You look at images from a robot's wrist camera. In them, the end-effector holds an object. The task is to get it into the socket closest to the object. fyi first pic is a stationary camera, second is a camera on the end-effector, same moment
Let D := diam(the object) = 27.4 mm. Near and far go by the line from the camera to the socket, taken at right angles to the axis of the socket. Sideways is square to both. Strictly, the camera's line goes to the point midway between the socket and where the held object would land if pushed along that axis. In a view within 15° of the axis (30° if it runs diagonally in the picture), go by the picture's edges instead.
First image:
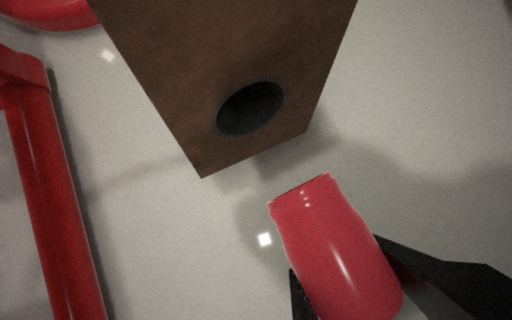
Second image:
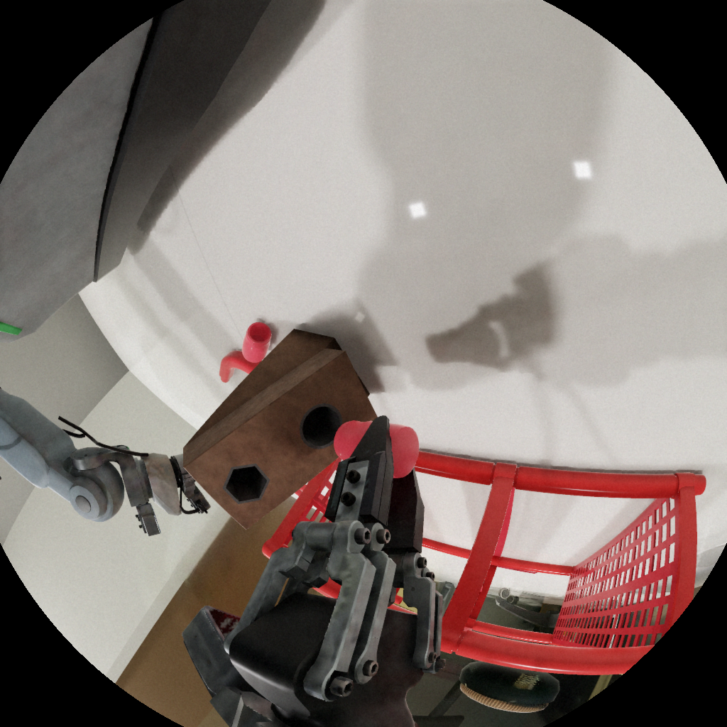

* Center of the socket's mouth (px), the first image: (250, 111)
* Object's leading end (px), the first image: (296, 187)
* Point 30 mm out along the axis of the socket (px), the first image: (289, 176)
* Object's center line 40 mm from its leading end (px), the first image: (358, 301)
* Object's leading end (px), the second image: (349, 440)
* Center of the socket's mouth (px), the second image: (321, 426)
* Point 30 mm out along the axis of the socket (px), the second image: (344, 441)
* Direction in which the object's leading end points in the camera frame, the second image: [-0.70, 0.05, 0.71]
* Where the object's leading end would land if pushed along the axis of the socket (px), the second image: (323, 424)
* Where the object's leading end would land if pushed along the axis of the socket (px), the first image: (252, 113)

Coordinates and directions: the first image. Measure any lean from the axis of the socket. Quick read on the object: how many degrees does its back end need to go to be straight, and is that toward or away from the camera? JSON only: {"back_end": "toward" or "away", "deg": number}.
{"back_end": "toward", "deg": 13}

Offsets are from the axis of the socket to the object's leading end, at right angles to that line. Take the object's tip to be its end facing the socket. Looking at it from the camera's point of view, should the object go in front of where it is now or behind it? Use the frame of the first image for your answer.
front

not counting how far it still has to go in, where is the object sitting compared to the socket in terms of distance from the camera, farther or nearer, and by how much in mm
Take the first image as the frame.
farther, 1.9 mm
